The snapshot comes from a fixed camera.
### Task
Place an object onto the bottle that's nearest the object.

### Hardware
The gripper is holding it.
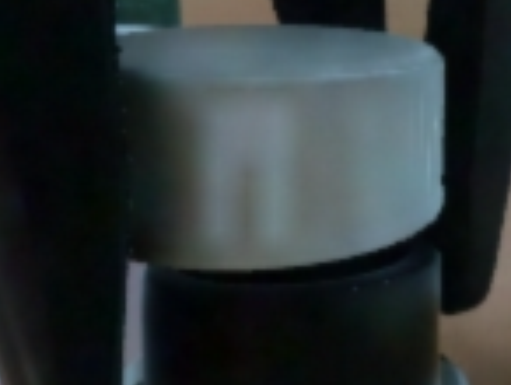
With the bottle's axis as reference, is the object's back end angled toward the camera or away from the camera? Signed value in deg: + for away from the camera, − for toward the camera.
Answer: -8
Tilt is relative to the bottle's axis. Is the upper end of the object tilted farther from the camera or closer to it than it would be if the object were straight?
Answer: closer
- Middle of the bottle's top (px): (296, 252)
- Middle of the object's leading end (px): (266, 200)
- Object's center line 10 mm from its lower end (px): (266, 88)
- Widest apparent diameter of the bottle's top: 300 px
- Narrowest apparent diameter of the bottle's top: 71 px
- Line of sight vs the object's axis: 71°
